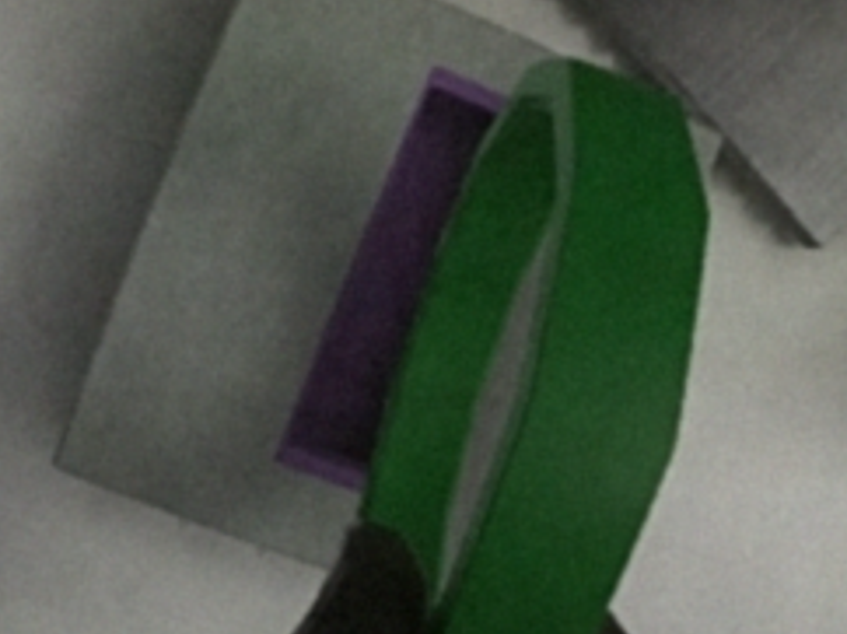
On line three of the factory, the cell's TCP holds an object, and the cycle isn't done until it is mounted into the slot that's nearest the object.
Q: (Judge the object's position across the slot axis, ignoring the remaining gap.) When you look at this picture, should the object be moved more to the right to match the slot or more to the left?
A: left
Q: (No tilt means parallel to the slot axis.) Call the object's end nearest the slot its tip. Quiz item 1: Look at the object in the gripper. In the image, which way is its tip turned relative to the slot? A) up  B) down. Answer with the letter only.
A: A
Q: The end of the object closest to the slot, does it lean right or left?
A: It leans right.
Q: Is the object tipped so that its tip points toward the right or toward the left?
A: Its tip points toward the right.
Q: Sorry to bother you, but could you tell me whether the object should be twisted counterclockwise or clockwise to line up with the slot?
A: Clockwise
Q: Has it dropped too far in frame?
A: Yes
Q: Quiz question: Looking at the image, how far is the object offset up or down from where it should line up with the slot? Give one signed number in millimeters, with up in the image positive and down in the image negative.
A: -6 mm
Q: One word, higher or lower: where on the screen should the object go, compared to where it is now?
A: higher
